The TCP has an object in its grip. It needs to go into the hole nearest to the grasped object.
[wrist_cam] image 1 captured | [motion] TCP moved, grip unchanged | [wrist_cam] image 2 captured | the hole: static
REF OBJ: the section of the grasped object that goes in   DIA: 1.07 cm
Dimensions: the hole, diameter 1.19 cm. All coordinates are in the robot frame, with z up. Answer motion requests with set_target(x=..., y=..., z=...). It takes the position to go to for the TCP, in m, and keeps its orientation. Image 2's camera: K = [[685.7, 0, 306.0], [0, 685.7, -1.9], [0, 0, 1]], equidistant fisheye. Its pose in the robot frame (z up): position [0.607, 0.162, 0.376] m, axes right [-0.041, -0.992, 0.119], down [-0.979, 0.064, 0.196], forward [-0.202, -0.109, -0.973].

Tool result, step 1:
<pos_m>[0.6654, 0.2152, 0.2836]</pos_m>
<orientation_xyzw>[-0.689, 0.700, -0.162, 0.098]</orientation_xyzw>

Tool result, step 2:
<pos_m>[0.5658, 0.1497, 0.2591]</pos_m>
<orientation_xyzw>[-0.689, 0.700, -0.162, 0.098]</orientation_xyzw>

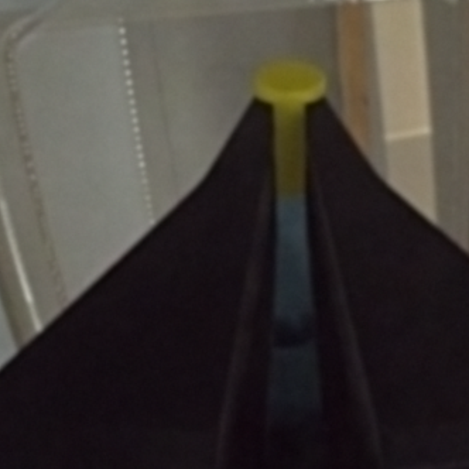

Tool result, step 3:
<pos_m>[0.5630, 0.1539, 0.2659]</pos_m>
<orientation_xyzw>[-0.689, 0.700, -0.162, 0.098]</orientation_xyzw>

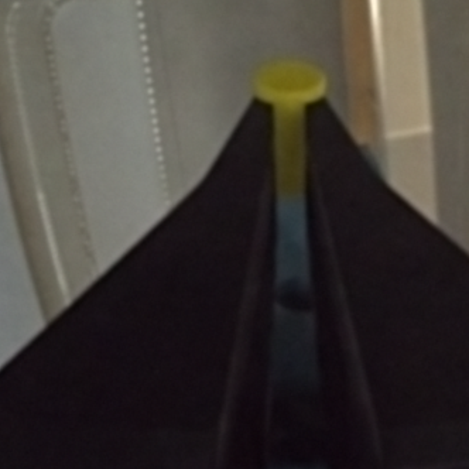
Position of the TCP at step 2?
[0.5658, 0.1497, 0.2591]
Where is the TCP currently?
[0.5630, 0.1539, 0.2659]
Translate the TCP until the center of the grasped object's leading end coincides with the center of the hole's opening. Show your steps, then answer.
Now at [0.5630, 0.1539, 0.2659]
Move by [-0.0214, -0.0022, 0.0018]
x: 0.5630 - 0.0214 = 0.5416
y: 0.1539 - 0.0022 = 0.1517
z: 0.2659 + 0.0018 = 0.2677
Answer: set_target(x=0.5416, y=0.1517, z=0.2677)
